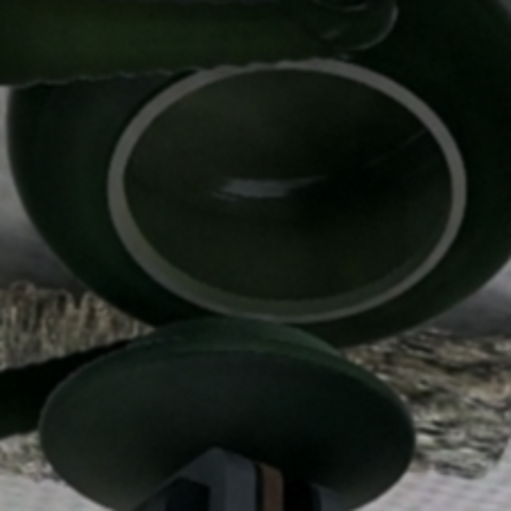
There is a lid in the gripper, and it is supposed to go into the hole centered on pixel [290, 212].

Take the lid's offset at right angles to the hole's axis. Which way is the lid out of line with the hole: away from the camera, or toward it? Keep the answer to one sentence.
It is out of line away from the camera.
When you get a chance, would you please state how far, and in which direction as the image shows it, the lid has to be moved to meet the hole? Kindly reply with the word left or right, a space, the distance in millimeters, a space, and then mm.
right 9.7 mm
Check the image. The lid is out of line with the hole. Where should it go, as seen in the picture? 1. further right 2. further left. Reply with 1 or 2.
1
